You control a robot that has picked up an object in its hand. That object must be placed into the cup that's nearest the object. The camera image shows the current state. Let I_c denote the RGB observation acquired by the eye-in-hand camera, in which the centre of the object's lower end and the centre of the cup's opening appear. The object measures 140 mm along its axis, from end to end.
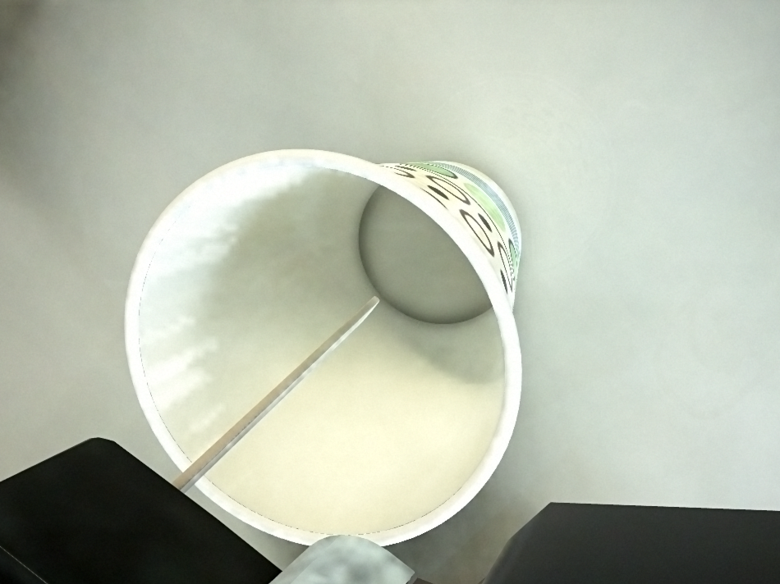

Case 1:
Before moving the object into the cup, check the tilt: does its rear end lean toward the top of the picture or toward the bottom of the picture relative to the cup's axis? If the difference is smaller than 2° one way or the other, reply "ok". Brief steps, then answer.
Leading end at (371, 305)
50 mm back along its center line: (266, 405)
If it were straight, that would be at (266, 402)
The difference has a component of 2.3 px toward the bottom of the picture
At about 6.37 px/mm, that's 2.3 / 6.37 = 0.4 mm
Its rear end leans asin(0.4 / 50) = 0° that way
Answer: ok
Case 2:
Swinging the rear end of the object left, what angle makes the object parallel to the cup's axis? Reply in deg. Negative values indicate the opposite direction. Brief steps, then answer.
Leading end at (371, 305)
50 mm back along its center line: (266, 405)
If it were straight, that would be at (266, 402)
The difference has a component of 0.2 px left
At about 6.4 px/mm, that's 0.2 / 6.4 = 0.0 mm
Its rear end leans asin(0.0 / 50) = 0° that way
Answer: 0
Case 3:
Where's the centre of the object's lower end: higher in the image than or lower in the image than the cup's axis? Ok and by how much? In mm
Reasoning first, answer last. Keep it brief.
Leading end at (371, 305), cup at (309, 363)
Gap along the axis ≈ 6.1 mm
Pushed straight in, it lands at (381, 297)
Its miss has a component of 73.0 px toward the top of the picture
Scale that way ≈ 4.71 px/mm
Offset = 73.0 / 4.71 = 15.5 mm
Answer: Higher, 15.5 mm
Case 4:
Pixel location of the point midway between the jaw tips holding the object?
(4, 529)
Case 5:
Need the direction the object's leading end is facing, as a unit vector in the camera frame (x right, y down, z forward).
[0.29, -0.30, 0.91]
